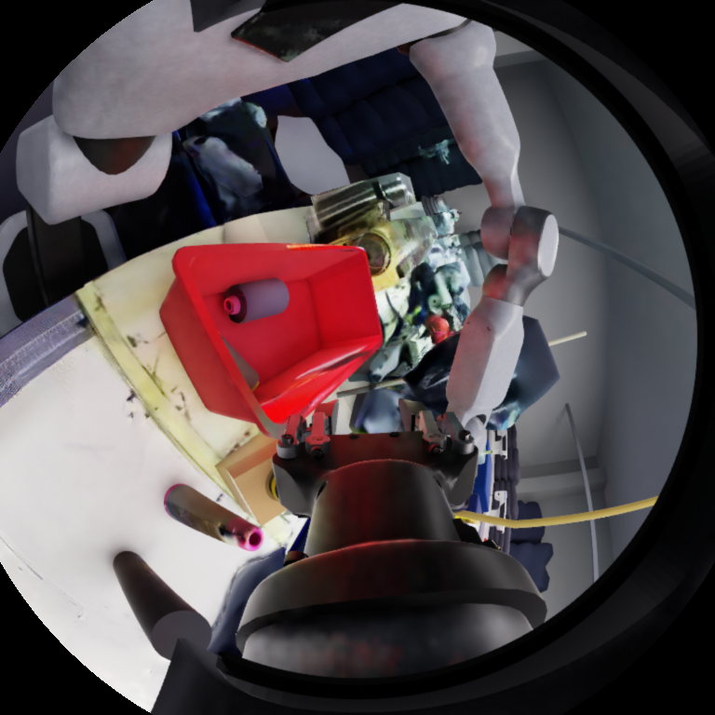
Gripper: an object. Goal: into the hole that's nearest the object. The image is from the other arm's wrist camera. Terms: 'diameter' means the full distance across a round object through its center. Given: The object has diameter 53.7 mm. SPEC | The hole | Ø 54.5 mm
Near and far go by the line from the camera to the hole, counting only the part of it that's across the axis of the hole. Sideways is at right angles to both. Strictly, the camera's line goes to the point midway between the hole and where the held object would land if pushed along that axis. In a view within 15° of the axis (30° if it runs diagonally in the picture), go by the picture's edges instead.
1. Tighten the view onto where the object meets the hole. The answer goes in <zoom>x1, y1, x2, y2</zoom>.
<zoom>230, 440, 330, 540</zoom>
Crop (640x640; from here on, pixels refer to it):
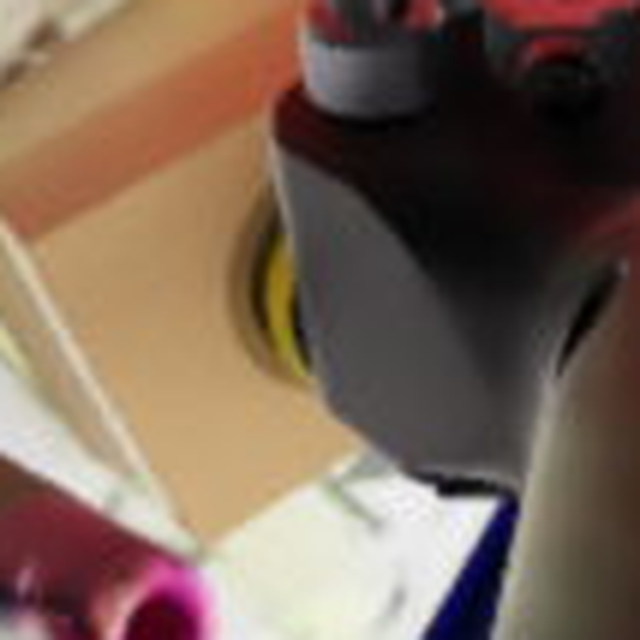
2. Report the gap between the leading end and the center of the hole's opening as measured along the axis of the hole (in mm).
7.0 mm
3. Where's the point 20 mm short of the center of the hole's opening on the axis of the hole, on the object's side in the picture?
(404, 304)
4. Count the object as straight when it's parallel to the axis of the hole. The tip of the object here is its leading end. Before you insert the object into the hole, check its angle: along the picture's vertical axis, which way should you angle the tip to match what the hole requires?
Up
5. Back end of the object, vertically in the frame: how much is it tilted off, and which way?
7°, up
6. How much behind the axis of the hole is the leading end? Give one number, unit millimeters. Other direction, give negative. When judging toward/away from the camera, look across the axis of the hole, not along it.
-0.2
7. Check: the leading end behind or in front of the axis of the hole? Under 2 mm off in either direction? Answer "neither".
neither
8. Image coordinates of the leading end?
(371, 281)
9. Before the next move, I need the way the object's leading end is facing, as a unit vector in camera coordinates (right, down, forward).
[-0.73, 0.04, 0.68]
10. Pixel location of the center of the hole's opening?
(359, 266)
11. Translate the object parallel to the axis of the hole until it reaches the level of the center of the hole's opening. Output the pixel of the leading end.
(356, 268)
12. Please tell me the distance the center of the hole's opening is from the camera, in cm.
42.2 cm
